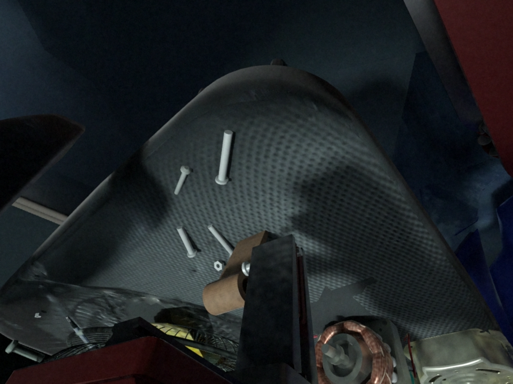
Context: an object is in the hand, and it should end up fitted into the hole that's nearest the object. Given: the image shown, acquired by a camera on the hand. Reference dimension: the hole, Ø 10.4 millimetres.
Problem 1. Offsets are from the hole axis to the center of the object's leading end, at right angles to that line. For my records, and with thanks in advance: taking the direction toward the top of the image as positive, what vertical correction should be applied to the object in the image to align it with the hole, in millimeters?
-10 mm
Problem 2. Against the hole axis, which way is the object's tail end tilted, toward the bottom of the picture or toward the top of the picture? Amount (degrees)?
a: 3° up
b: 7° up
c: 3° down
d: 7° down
c
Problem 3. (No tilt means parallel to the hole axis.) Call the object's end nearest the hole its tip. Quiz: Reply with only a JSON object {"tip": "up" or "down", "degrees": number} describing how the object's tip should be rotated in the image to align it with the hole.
{"tip": "down", "degrees": 3}
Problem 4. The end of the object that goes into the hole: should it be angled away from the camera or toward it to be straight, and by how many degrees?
Away from the camera, 6°
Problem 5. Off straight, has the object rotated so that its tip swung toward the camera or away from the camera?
Toward the camera
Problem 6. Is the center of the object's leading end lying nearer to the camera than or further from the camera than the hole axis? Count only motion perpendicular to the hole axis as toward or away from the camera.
nearer
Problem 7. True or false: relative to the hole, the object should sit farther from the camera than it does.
True
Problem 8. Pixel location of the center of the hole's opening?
(248, 286)
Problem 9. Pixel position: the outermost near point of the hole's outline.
(243, 289)
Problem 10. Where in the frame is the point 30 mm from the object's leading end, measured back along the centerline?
(292, 254)
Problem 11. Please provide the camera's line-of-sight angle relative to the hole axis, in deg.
55°
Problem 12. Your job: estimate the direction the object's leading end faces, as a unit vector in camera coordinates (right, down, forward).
[-0.86, 0.36, 0.37]
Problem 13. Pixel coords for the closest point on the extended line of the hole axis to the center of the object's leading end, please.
(251, 285)
